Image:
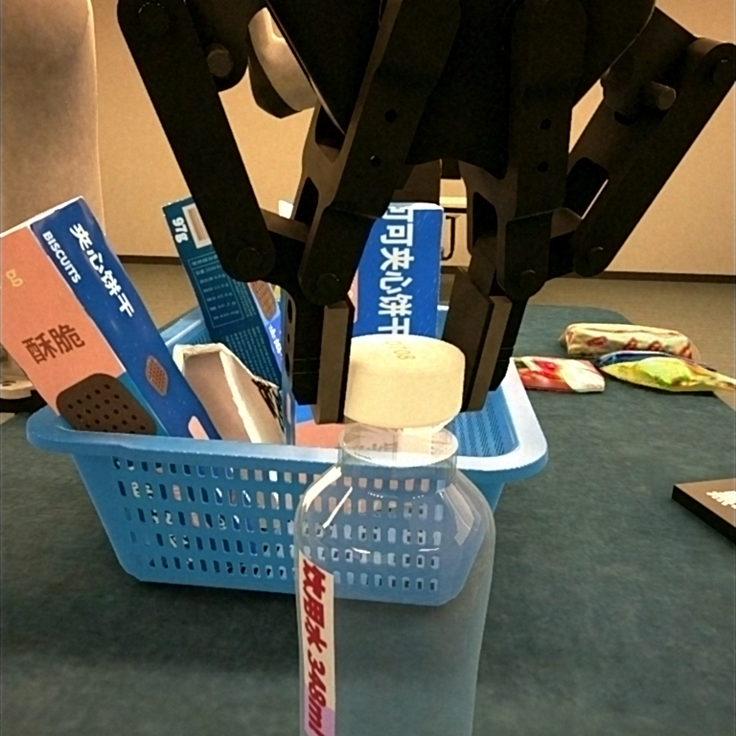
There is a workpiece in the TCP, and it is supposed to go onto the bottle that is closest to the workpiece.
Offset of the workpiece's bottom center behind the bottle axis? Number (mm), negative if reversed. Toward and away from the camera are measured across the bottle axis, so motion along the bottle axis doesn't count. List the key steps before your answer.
Bottom at (396, 405), bottle at (399, 413)
Gap along the axis ≈ 1.6 mm
Pushed straight on, it lands at (396, 410)
Its miss has a component of 3.0 px away from the viewer
Scale that way ≈ 1.28 px/mm
Offset = 3.0 / 1.28 = 2.3 mm
Answer: 2.3
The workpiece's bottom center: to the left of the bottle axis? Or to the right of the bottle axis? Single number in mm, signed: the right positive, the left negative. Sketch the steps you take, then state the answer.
Bottom at (396, 405), bottle at (399, 413)
Gap along the axis ≈ 1.6 mm
Pushed straight on, it lands at (396, 410)
Its miss has a component of 2.5 px to the left
Scale that way ≈ 3.54 px/mm
Offset = 2.5 / 3.54 = 0.7 mm
Answer: -0.7
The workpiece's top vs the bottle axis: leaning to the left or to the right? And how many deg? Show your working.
Bottom at (396, 405)
10 mm back along its center line: (398, 372)
If it were straight, that would be at (398, 372)
The difference has a component of 0.3 px to the right
At about 3.59 px/mm, that's 0.3 / 3.59 = 0.1 mm
Its top leans asin(0.1 / 10) = 1° that way, so its bottom points to the left
Answer: Right, 1°
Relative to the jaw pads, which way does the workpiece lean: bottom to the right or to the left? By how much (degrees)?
0°
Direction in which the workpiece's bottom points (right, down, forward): [-0.03, 0.95, 0.31]
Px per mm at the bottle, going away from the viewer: 1.3
